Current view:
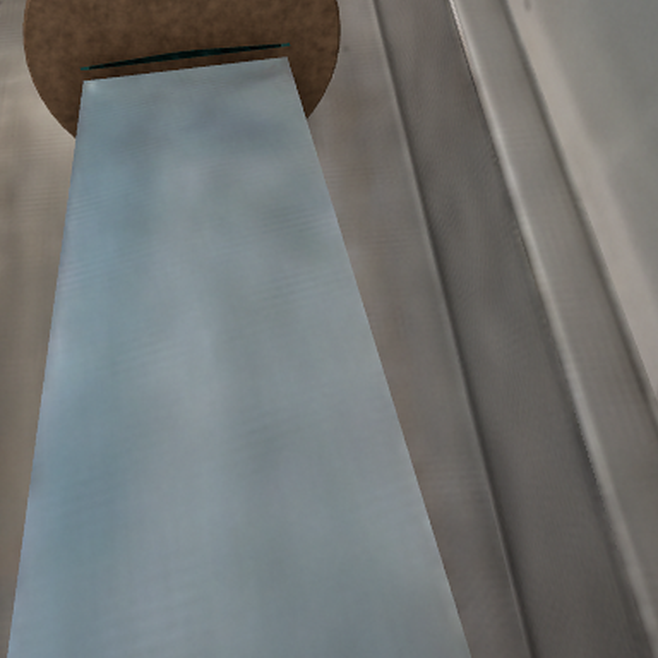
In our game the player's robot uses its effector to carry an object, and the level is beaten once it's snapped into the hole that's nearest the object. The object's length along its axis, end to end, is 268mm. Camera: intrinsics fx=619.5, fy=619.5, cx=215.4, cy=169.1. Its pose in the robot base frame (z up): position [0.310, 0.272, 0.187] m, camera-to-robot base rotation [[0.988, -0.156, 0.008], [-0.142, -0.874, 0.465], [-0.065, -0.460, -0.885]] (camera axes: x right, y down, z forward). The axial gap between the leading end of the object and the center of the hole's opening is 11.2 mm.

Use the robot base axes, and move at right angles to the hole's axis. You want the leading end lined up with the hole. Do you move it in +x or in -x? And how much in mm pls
0 mm
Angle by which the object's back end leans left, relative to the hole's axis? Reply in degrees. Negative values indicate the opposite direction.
0
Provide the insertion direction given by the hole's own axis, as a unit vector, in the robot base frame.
[0.03, 0.92, -0.40]
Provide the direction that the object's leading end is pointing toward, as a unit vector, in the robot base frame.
[0.03, 0.94, -0.33]
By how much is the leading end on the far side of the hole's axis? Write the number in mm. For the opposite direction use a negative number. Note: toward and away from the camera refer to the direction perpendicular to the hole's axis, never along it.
-2
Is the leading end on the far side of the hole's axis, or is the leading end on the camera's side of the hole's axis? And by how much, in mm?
2 mm to the camera's side
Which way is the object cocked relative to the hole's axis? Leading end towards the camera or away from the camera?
Towards
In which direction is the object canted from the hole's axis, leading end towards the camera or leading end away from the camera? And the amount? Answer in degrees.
4° towards
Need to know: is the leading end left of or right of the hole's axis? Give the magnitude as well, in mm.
0 mm
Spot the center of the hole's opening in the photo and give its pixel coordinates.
(184, 54)
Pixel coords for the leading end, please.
(185, 69)
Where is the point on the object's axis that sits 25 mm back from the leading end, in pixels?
(190, 135)
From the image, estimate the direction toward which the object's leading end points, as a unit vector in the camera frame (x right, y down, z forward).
[-0.08, -0.68, 0.73]
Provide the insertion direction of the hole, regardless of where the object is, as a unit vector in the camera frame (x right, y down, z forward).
[-0.07, -0.62, 0.78]
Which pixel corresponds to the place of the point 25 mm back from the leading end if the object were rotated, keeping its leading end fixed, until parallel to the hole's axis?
(189, 128)
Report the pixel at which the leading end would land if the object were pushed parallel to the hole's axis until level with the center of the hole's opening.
(183, 48)
